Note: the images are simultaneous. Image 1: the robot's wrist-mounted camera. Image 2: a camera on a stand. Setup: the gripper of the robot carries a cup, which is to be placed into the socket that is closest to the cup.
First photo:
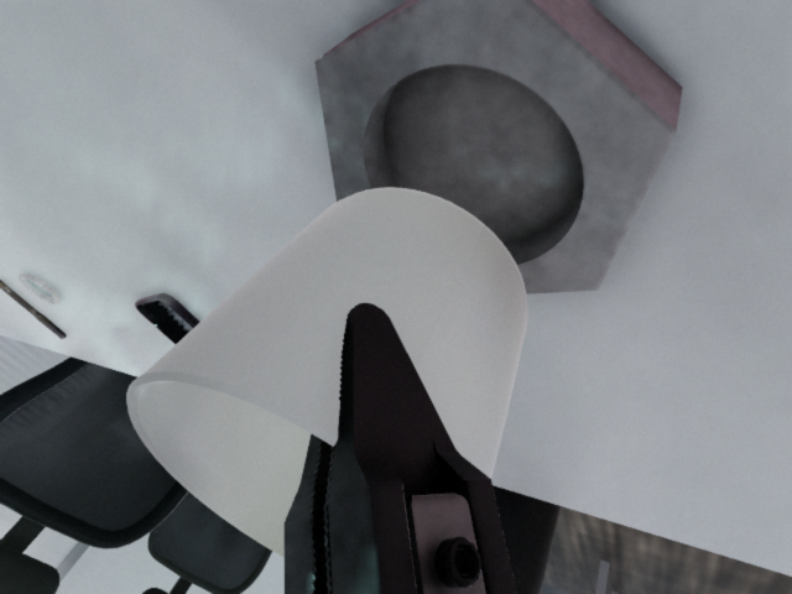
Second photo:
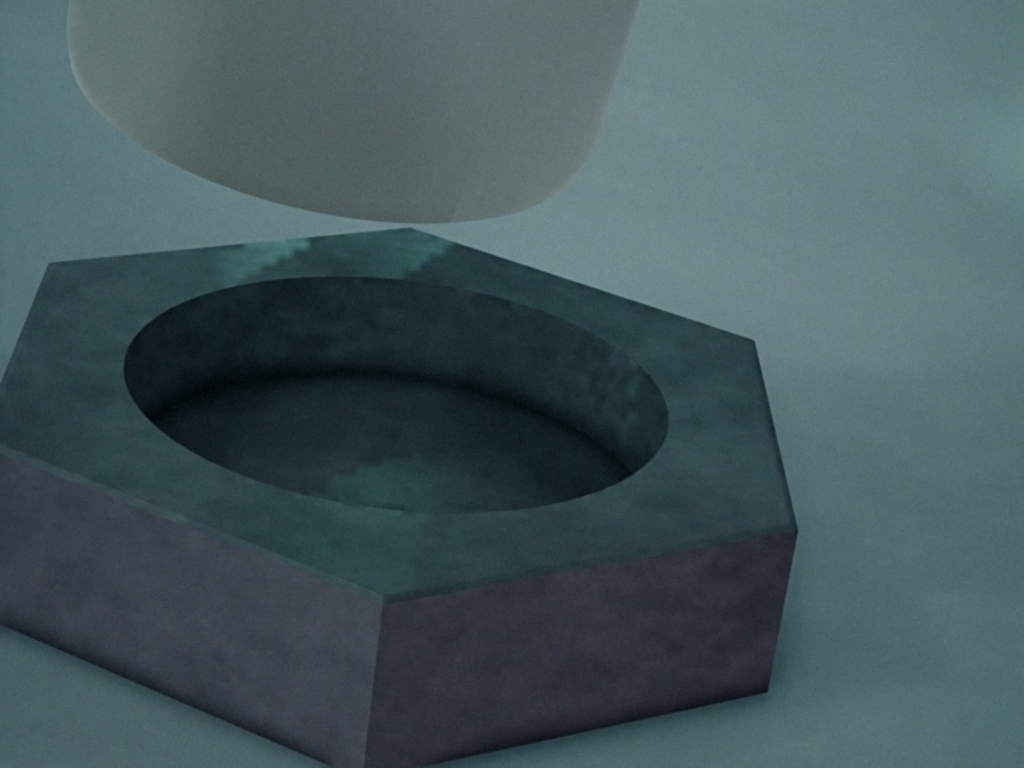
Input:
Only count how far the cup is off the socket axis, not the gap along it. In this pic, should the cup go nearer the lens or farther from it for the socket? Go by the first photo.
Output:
Nearer

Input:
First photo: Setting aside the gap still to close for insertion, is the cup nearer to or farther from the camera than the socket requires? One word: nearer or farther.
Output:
farther

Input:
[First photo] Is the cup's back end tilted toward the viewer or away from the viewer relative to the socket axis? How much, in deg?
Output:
9 degrees toward

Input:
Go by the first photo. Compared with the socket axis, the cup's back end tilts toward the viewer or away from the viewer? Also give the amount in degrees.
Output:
9 degrees toward
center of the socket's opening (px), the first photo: [463, 183]
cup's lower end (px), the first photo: [412, 289]
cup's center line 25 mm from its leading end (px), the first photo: [382, 340]
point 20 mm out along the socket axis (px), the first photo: [442, 217]
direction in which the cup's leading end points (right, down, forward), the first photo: [0.39, -0.62, 0.69]
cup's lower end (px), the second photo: [331, 98]
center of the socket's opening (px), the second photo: [398, 384]
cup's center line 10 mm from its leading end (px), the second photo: [344, 35]
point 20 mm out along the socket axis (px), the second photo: [413, 256]
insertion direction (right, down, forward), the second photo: [-0.12, 0.90, 0.41]
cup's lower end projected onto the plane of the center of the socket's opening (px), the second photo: [306, 344]
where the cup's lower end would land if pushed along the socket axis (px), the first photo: [453, 219]
